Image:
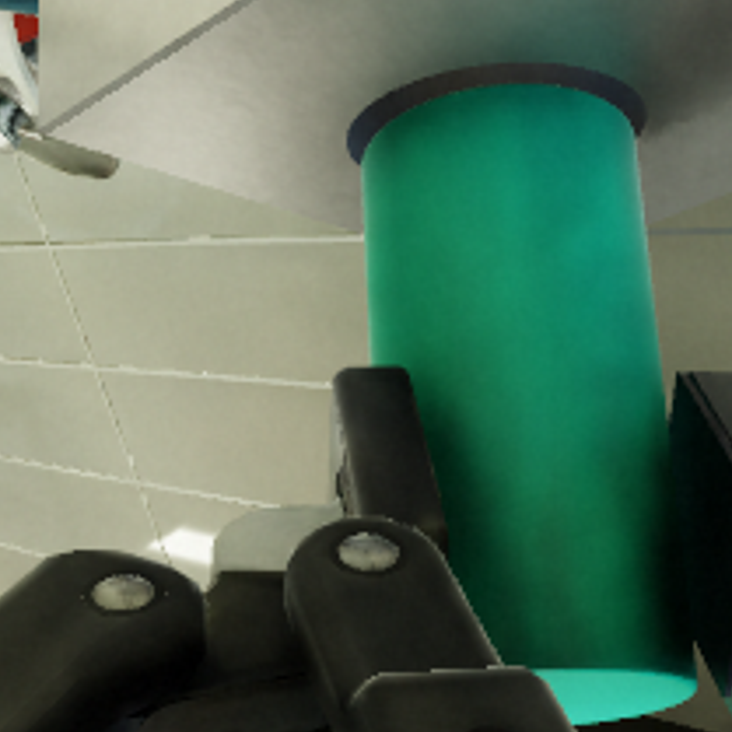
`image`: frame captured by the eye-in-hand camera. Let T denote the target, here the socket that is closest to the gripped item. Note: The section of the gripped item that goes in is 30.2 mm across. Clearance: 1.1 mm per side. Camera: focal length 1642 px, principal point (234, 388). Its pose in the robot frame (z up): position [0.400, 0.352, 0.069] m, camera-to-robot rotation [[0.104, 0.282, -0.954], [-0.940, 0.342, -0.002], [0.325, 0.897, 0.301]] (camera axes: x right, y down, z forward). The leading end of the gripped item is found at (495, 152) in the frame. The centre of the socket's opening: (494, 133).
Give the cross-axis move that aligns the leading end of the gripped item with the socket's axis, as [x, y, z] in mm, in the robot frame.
[1.8, 0.2, -1.4]
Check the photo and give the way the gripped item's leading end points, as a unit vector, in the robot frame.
[-0.62, -0.30, -0.73]
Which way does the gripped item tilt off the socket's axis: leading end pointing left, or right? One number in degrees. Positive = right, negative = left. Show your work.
Leading end at (495, 152)
50 mm back along its center line: (535, 590)
If it were straight, that would be at (530, 598)
The difference has a component of 5.9 px right
At about 10.02 px/mm, that's 5.9 / 10.02 = 0.6 mm
Its back end leans asin(0.6 / 50) = 1° that way, so its leading end points left
So: -1
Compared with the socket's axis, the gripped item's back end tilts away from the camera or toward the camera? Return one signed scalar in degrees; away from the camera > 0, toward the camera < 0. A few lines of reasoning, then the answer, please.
Leading end at (495, 152)
50 mm back along its center line: (535, 590)
If it were straight, that would be at (530, 598)
The difference has a component of 6.5 px toward the camera
At about 1.65 px/mm, that's 6.5 / 1.65 = 3.9 mm
Its back end leans asin(3.9 / 50) = 4° that way, so its leading end points away from the camera
So: -4
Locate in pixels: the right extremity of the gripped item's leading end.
(634, 137)
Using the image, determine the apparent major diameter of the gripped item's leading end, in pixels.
274 px
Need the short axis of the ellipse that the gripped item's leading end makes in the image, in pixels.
132 px
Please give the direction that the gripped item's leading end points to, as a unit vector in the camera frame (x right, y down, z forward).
[-0.02, -0.93, 0.37]
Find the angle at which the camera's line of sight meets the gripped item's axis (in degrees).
61°
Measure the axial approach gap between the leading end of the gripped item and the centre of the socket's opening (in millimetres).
1.3 mm
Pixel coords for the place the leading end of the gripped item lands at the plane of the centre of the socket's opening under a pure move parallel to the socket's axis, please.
(495, 142)
